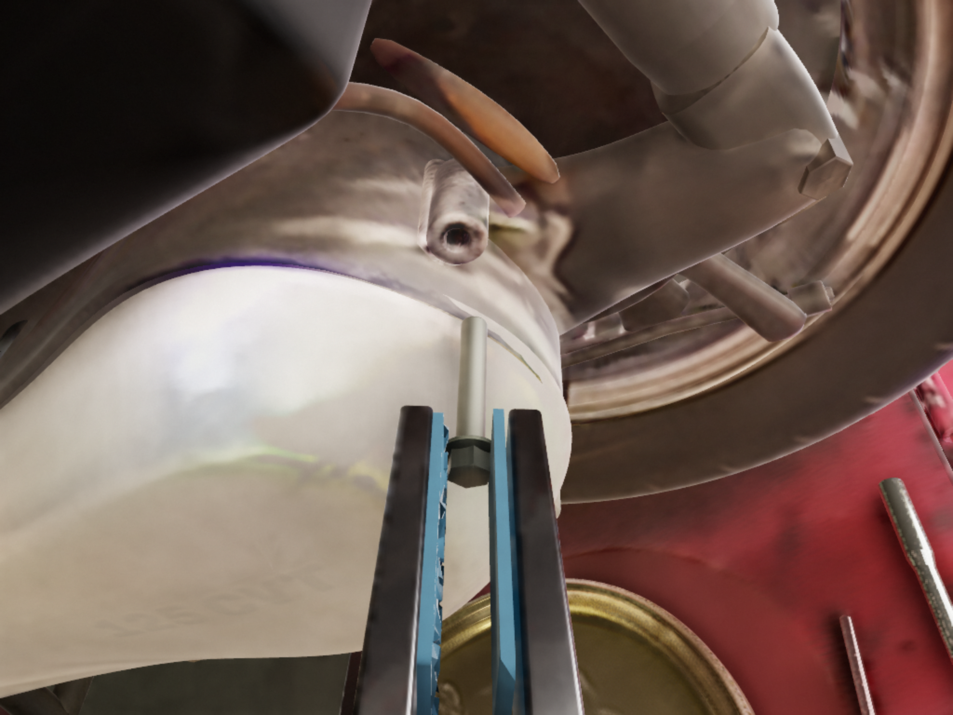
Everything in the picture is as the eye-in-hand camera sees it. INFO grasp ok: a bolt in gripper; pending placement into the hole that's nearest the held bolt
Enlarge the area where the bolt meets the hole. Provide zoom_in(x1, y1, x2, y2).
zoom_in(340, 170, 580, 410)
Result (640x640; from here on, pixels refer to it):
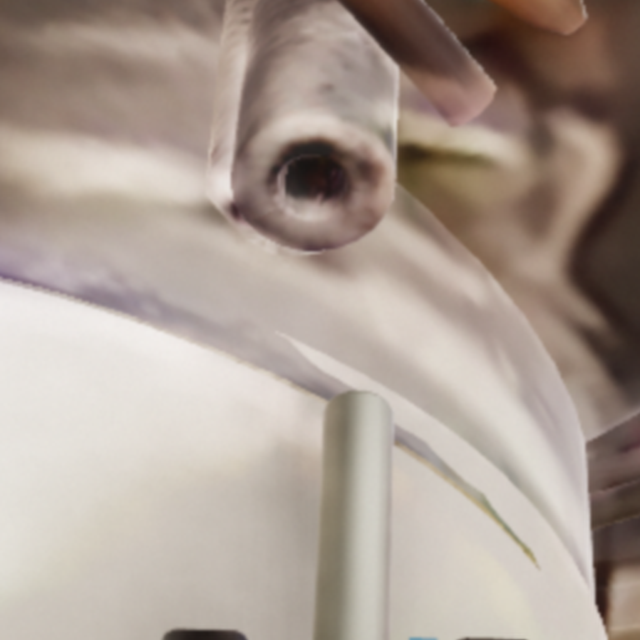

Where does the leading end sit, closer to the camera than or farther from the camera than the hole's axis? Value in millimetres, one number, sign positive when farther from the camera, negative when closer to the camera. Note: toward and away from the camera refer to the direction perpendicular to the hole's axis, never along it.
6

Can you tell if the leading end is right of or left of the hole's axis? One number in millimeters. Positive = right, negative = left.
6

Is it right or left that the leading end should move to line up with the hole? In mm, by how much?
Left, 6 mm

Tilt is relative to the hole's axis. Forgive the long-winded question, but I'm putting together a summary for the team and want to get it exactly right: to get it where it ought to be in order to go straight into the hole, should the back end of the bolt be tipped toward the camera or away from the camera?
Toward

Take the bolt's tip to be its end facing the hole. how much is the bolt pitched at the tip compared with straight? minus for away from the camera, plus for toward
+7°

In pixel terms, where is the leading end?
[358, 409]

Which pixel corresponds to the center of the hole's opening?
[312, 187]

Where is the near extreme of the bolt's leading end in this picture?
[361, 385]

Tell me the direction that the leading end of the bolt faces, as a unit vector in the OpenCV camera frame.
[0.02, -0.77, 0.63]

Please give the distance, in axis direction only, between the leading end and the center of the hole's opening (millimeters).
22 mm

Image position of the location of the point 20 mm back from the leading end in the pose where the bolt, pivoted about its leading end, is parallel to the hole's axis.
[346, 581]

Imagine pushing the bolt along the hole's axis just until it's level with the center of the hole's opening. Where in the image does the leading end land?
[370, 250]
